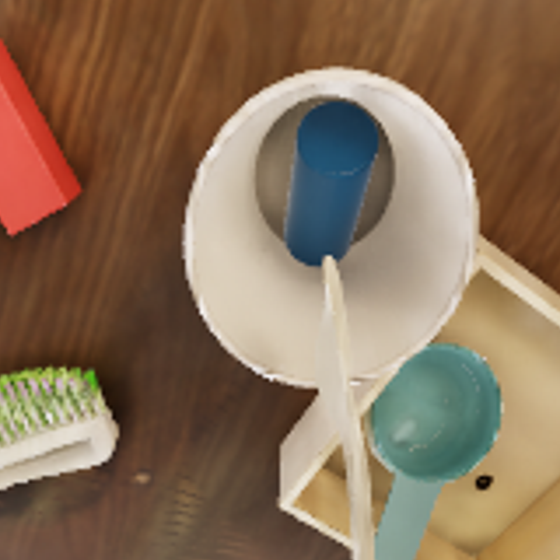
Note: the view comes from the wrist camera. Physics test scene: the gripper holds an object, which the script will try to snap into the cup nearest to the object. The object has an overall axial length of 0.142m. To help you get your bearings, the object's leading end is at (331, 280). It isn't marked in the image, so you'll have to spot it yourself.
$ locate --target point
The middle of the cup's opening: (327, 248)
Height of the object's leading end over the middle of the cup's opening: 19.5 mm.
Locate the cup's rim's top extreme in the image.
(338, 82)

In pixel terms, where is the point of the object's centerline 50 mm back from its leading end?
(347, 412)

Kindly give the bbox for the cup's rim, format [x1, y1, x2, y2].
[192, 83, 468, 381]

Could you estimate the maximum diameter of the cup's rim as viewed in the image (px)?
302 px

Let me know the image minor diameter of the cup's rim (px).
272 px

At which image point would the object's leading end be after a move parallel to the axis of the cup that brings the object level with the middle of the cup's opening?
(329, 261)

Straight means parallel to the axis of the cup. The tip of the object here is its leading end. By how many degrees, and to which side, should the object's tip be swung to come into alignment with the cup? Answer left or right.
5 degrees, right

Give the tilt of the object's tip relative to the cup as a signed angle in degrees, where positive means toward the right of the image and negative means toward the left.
-5°

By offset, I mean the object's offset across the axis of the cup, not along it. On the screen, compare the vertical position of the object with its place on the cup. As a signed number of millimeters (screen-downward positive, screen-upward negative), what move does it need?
-3.8 mm

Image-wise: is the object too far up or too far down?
Too far down

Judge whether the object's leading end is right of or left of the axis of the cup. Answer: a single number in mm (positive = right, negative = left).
0.9

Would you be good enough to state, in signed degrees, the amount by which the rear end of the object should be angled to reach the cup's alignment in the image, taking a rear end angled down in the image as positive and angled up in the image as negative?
-22°

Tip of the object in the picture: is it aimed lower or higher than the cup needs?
higher
